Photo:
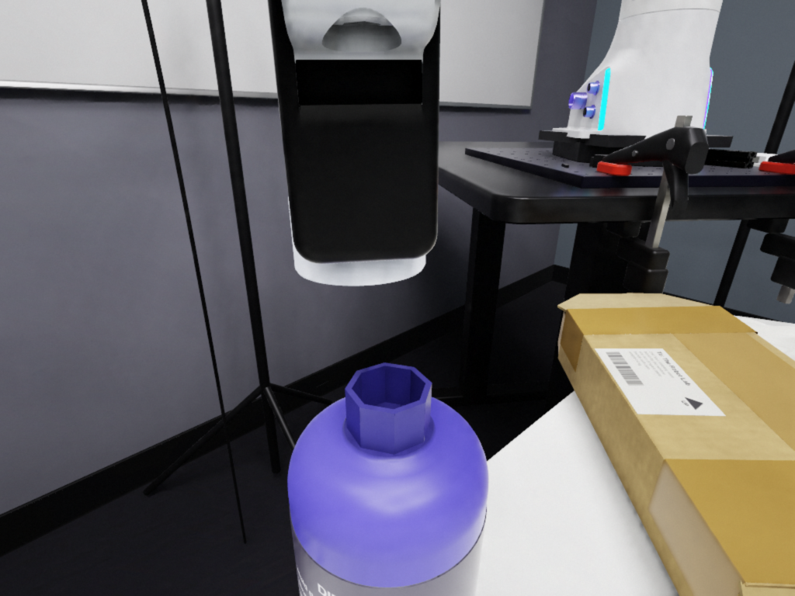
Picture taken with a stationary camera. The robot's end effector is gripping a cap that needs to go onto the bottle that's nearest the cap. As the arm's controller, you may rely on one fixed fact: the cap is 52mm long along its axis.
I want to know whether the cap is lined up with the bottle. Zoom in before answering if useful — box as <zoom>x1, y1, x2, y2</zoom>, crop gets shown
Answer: <zoom>200, 180, 460, 440</zoom>
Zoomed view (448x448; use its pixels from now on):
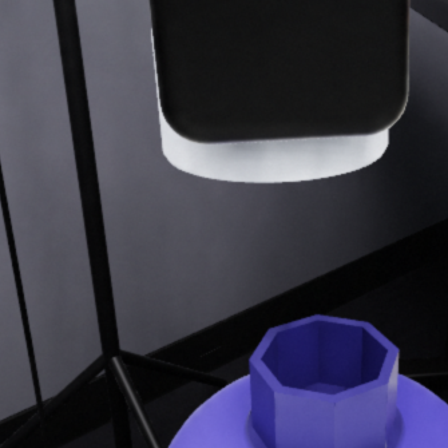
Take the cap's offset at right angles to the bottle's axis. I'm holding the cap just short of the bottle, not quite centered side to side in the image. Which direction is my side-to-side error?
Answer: Leftward.
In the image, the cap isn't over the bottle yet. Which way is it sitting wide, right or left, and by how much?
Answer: Left, 5.7 mm
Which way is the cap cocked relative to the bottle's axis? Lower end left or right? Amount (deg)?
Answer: Right, 1 degree
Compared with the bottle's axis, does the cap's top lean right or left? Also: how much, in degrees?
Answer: Left, 1 degree
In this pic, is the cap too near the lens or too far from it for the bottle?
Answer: Too near
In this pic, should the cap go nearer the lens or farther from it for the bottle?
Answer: Farther
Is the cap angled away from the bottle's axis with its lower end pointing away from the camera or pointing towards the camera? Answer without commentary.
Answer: Towards
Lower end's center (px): (276, 147)
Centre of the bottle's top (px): (326, 354)
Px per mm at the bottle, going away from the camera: 4.4
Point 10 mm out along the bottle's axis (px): (326, 288)
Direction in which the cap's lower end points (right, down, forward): [0.01, 0.94, 0.35]
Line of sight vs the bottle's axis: 55 degrees
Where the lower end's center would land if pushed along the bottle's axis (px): (282, 365)
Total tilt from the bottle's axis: 3 degrees
